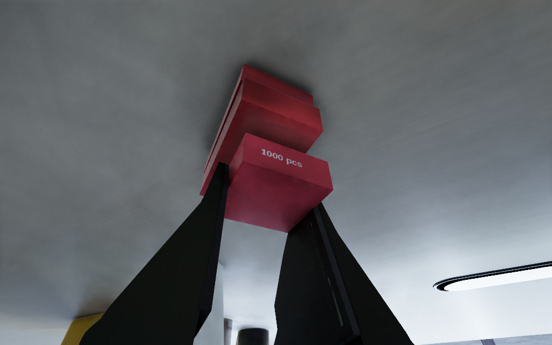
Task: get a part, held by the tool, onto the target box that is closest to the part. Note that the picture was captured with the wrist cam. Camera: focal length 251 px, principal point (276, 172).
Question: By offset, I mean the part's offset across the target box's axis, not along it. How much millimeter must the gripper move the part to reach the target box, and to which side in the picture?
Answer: 8.3 mm to the left

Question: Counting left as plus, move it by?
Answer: 8.3 mm

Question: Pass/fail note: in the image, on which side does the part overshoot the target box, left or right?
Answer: Right

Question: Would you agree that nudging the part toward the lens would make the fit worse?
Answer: Yes

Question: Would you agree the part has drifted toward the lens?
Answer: Yes

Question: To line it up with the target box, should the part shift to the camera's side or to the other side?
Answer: the other side
